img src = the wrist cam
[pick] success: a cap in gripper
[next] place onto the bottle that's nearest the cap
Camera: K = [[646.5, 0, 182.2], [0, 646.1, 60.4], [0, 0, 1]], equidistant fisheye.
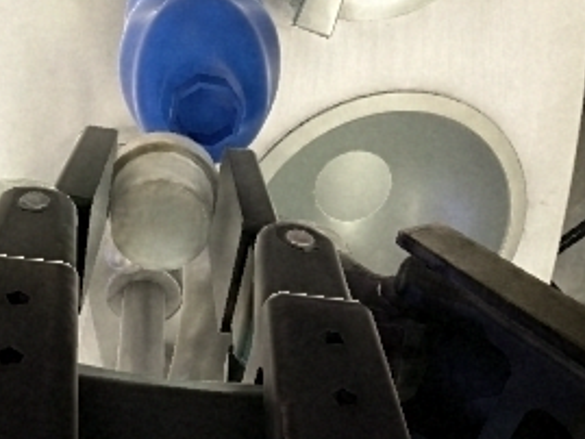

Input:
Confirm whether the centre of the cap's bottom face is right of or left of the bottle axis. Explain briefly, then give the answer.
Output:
Leading end at [162, 185], bottle at [206, 117]
Gap along the axis ≈ 31.3 mm
Pushed straight on, it lands at [164, 131]
Its miss has a component of 42.7 px left
Scale that way ≈ 3.79 px/mm
Offset = 42.7 / 3.79 = 11.3 mm
So: left
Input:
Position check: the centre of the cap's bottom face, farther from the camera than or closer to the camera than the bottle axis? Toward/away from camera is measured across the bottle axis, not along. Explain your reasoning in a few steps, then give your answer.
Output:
Leading end at [162, 185], bottle at [206, 117]
Gap along the axis ≈ 31.3 mm
Pushed straight on, it lands at [164, 131]
Its miss has a component of 11.4 px farther from the camera
Scale that way ≈ 3.51 px/mm
Offset = 11.4 / 3.51 = 3.2 mm
So: farther
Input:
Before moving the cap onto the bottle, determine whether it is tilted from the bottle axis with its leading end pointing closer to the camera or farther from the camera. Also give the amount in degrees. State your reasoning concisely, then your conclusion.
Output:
If it were straight, the cap would be seen about 27° from end-on
It's seen about 19° from end-on
Its rear end leans 27 - 19 = 8° closer to the camera, so its leading end points farther from the camera
So: farther, 8°
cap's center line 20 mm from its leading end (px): [160, 219]
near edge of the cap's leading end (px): [159, 130]
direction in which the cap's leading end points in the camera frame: [-0.01, -0.14, 0.99]
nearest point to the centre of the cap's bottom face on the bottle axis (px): [213, 169]
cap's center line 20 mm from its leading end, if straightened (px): [160, 232]
